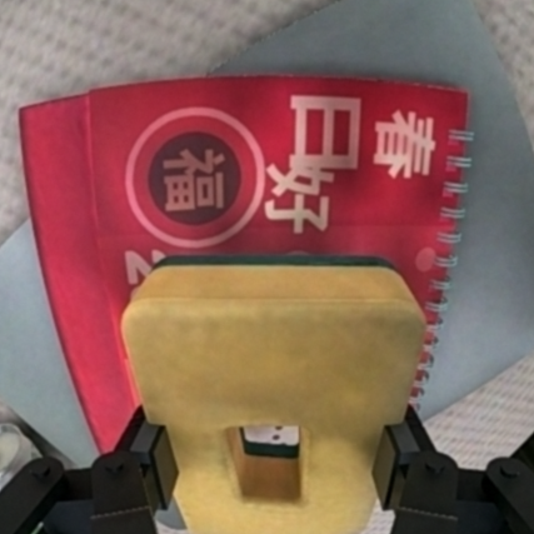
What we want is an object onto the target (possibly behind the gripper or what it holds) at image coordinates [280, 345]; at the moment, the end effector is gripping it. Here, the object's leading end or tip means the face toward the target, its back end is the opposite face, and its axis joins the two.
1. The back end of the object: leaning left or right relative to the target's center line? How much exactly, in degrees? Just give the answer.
Left, 5.9°

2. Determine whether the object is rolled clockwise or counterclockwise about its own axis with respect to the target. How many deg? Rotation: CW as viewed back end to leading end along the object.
Counterclockwise, 0.6°

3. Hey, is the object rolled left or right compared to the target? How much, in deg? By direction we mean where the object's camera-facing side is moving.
Left, 0.6°

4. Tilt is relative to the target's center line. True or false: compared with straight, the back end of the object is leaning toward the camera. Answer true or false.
false

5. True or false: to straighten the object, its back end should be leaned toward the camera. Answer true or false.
true

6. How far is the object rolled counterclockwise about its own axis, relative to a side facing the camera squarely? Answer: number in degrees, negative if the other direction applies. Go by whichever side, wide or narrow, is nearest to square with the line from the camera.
+0.3
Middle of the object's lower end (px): (274, 404)
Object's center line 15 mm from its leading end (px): (273, 436)
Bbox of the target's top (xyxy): [82, 84, 469, 496]
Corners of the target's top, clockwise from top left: (82, 84), (469, 93), (392, 480), (157, 496)
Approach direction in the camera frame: [-0.10, -0.42, 0.90]
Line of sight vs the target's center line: 33.6°
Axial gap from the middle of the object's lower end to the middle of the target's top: 34 mm
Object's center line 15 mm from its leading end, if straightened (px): (278, 434)
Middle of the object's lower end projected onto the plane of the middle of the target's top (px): (266, 350)
